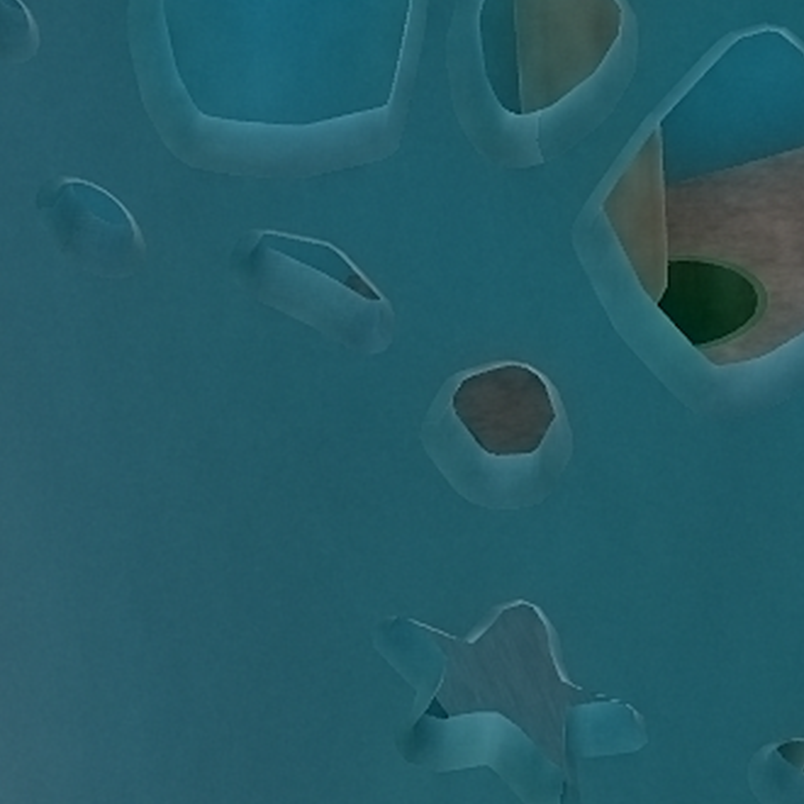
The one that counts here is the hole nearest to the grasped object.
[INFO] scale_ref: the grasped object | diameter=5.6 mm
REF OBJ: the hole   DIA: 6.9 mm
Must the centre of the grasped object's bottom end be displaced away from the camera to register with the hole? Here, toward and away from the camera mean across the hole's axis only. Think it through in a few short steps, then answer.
Lower end at (602, 302), hole at (676, 303)
Gap along the axis ≈ 1.3 mm
Pushed straight in, it lands at (604, 328)
Its miss has a component of 19.8 px toward the camera
Scale that way ≈ 12.53 px/mm
Offset = 19.8 / 12.53 = 1.6 mm
Final answer: yes

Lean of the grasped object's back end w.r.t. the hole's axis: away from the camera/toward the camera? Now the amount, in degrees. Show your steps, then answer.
Lower end at (602, 302)
10 mm back along its center line: (589, 96)
If it were straight, that would be at (587, 94)
The difference has a component of 1.7 px toward the camera
At about 11.9 px/mm, that's 1.7 / 11.9 = 0.1 mm
Its back end leans asin(0.1 / 10) = 1° that way, so its lower end points away from the camera
Final answer: toward, 1 deg
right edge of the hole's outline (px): (757, 297)
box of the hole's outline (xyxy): [594, 261, 757, 347]
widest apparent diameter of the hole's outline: 164 px
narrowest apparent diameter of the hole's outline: 86 px
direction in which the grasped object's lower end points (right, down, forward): [0.02, 0.87, 0.48]
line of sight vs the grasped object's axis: 57 deg
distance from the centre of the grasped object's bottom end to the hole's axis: 3.5 mm
